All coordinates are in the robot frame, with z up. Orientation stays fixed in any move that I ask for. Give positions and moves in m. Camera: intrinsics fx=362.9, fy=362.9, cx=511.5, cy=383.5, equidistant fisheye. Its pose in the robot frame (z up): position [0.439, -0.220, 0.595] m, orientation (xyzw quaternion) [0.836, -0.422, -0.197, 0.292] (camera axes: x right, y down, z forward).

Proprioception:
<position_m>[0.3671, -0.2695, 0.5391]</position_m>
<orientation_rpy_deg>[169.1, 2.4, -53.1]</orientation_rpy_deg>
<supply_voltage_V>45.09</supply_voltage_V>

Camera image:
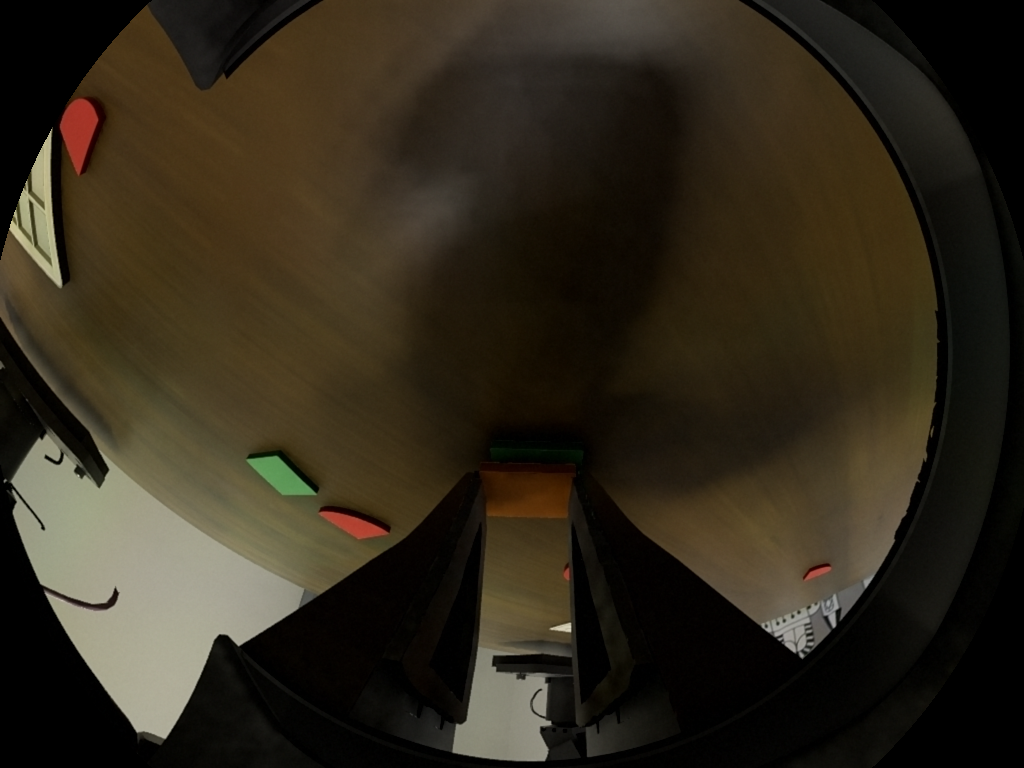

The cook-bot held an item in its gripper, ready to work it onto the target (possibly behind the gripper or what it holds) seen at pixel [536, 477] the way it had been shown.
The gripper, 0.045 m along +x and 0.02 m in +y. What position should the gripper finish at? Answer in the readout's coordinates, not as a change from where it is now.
[0.4121, -0.2495, 0.5391]
